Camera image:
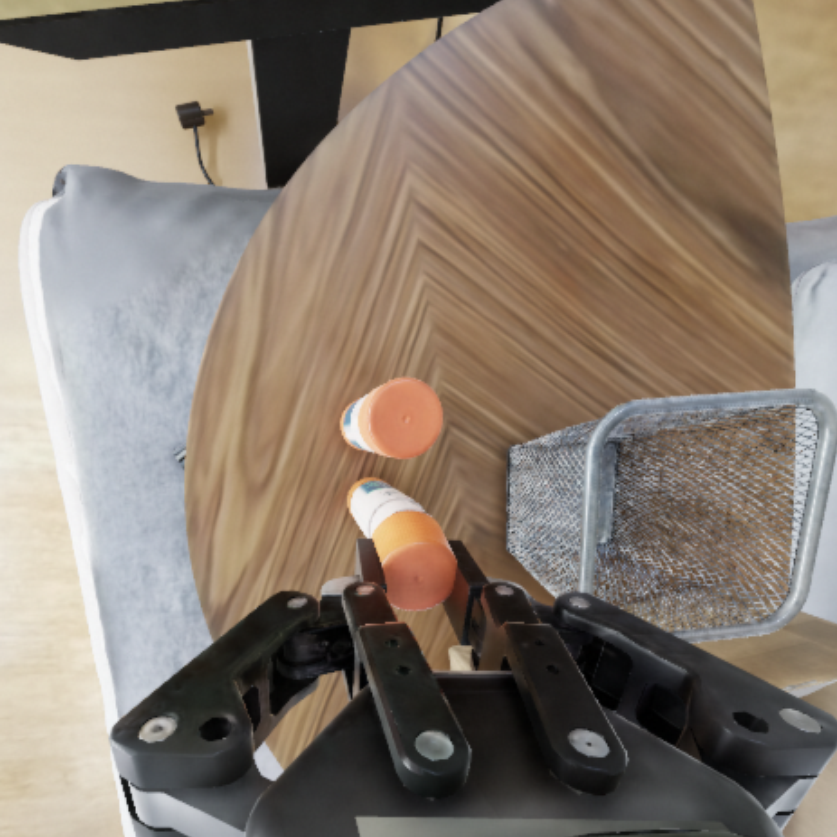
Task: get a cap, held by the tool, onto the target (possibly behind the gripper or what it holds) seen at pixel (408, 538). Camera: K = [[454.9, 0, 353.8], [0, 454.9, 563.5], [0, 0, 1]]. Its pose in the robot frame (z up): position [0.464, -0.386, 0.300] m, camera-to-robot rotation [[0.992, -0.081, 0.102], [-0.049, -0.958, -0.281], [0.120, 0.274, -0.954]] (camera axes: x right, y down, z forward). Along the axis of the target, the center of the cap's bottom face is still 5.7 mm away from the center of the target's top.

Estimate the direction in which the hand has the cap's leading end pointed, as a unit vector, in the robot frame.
[0.07, 0.23, -0.97]
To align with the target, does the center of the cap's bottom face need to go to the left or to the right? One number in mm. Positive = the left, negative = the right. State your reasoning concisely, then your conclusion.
Leading end at [406, 544], target at [408, 538]
Gap along the axis ≈ 5.7 mm
Pushed straight on, it lands at [403, 541]
Its miss has a component of 5.5 px to the left
Scale that way ≈ 2.54 px/mm
Offset = 5.5 / 2.54 = 2.2 mm
Final answer: -2.2
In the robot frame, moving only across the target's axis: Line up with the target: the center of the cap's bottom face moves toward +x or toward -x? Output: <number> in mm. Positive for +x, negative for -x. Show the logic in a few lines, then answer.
Move to the right ≈ 2.2 mm, along [1.00, -0.05, 0.00]
Move toward the bottom of the picture ≈ -0.9 mm, along [-0.05, -1.00, 0.00]
x: 2.2 × 1.0 + -0.9 × -0.05 = 2.2 mm
Final answer: 2.2
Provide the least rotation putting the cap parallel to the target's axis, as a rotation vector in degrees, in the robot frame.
[-13, 4, 0]
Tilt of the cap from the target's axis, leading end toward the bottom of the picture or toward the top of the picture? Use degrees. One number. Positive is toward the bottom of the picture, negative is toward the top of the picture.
-14
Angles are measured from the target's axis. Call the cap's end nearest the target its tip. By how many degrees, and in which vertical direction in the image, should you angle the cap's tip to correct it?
14° down
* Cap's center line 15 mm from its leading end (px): [413, 564]
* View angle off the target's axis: 19 degrees
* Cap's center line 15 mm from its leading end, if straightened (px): [416, 554]
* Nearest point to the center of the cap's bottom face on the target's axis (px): [412, 542]
